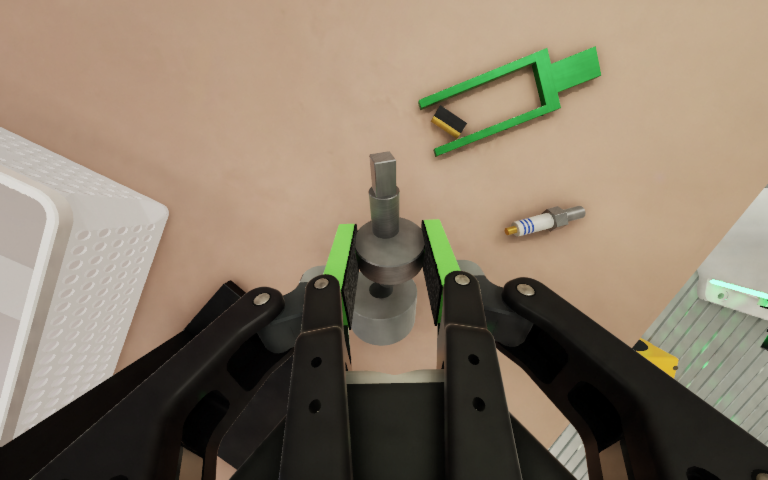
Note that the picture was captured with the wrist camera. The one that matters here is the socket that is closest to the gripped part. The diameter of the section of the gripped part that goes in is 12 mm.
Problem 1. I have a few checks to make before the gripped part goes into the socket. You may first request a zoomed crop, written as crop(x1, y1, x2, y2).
crop(340, 210, 460, 330)
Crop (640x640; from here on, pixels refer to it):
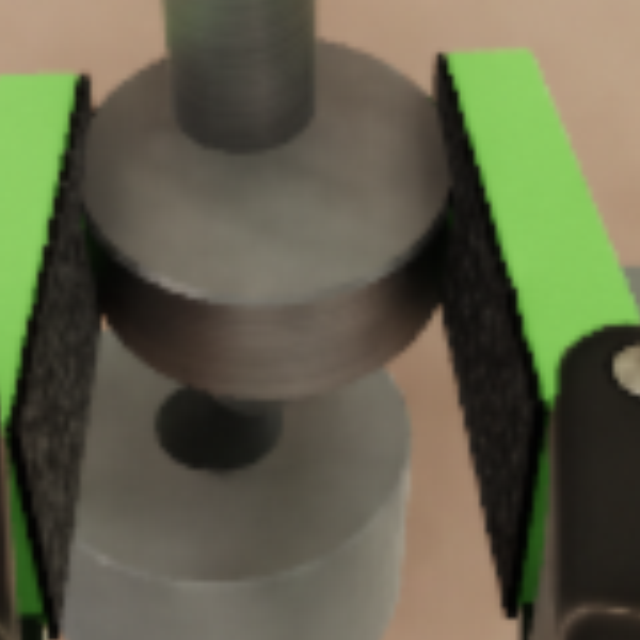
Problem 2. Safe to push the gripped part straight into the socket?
Not yet. Swing the gripped part's rear end 10 degrees away from the camera, pivoting on its leading end. Shift the gripped part 5 mm left. Then guide it straight in.
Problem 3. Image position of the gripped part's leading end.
(256, 375)
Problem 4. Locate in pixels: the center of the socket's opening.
(219, 422)
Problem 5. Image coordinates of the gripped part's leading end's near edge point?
(258, 417)
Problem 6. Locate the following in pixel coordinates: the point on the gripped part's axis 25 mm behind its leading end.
(250, 239)
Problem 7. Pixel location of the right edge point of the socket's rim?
(283, 420)
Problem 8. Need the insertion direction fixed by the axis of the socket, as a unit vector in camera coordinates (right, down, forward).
[0.03, 0.82, 0.57]
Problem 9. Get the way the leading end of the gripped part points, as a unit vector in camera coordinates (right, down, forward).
[0.04, 0.72, 0.70]
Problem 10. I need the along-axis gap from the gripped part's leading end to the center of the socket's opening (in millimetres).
8 mm
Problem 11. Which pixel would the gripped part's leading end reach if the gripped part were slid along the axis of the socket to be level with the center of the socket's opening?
(257, 419)
